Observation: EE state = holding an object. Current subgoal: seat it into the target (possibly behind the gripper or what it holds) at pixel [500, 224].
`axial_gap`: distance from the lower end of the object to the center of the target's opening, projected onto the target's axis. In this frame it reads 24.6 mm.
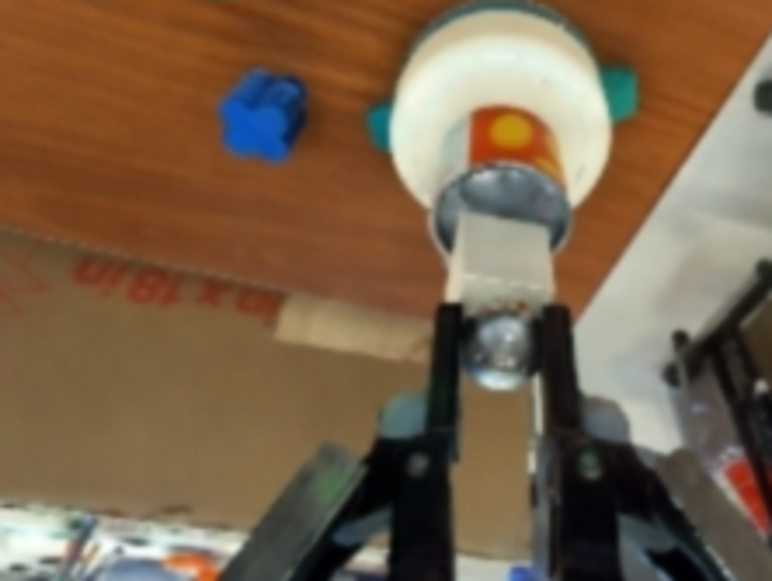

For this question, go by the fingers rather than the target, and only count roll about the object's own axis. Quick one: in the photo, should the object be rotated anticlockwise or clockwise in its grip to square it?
It should be rotated anticlockwise in its grip.

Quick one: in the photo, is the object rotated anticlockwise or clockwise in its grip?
It's rotated clockwise in its grip.

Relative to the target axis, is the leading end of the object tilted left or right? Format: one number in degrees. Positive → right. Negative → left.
-1

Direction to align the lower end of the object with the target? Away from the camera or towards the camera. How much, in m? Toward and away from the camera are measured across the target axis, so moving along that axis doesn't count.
Away, 0.0028 m

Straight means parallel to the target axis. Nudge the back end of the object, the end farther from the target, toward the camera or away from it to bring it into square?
Away from it

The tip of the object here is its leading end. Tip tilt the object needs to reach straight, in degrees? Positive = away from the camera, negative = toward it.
-21°
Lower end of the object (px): (495, 257)
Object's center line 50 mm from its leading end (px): (500, 316)
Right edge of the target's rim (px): (564, 223)
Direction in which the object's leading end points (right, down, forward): [-0.01, -0.33, 0.95]
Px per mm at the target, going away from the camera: 1.7
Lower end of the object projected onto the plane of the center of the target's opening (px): (495, 220)
